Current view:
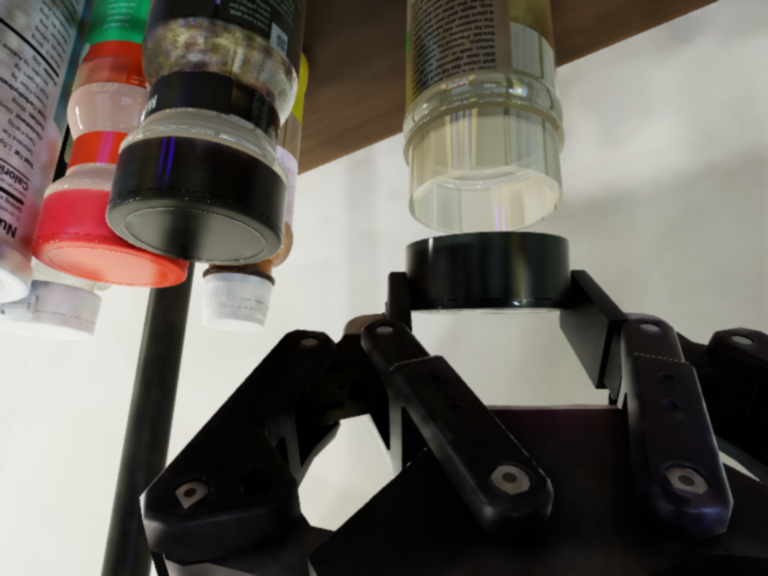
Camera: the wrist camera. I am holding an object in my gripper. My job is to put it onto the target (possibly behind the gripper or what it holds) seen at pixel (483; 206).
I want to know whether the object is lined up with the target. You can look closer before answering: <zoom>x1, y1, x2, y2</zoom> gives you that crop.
<zoom>340, 70, 640, 370</zoom>
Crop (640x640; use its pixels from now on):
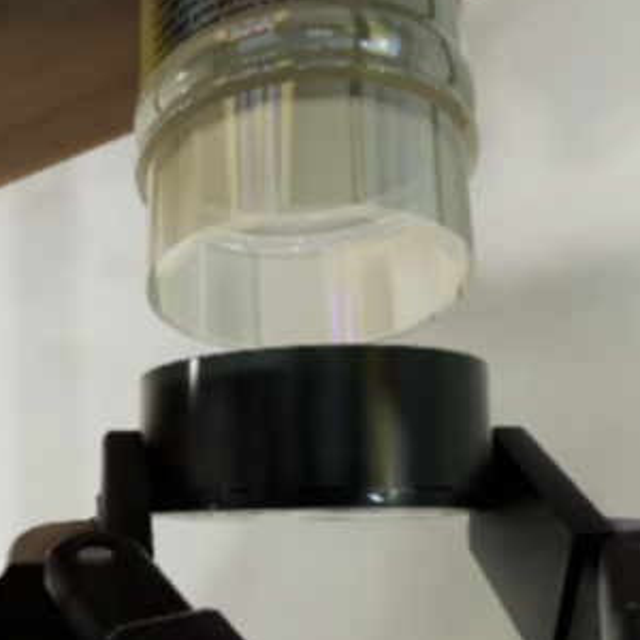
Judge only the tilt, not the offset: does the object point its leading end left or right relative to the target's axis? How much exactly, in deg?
0.7° right
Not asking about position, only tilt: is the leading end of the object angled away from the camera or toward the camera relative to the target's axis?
toward
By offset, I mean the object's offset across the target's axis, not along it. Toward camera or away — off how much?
5.0 mm away from the camera.
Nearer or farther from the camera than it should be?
farther
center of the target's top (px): (306, 290)
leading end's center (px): (307, 376)
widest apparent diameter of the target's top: 313 px
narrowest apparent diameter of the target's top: 138 px
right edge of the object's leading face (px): (487, 369)
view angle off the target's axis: 63.3°
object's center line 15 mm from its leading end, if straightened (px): (310, 466)
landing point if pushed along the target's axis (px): (304, 305)
